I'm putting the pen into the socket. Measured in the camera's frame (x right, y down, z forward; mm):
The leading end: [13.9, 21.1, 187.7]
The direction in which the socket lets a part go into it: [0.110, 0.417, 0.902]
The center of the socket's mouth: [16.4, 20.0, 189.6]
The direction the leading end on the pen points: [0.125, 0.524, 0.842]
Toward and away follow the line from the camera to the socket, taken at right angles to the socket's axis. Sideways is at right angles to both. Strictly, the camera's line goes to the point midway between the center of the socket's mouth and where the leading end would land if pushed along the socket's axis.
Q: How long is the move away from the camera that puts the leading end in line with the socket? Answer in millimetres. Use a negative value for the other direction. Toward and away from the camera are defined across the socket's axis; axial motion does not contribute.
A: 1.6

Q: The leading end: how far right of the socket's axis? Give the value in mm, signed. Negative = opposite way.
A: -2.4

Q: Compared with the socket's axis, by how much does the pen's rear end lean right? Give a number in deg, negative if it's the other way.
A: 0

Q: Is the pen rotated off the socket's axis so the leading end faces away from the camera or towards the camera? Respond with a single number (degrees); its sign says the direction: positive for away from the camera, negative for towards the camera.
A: -7
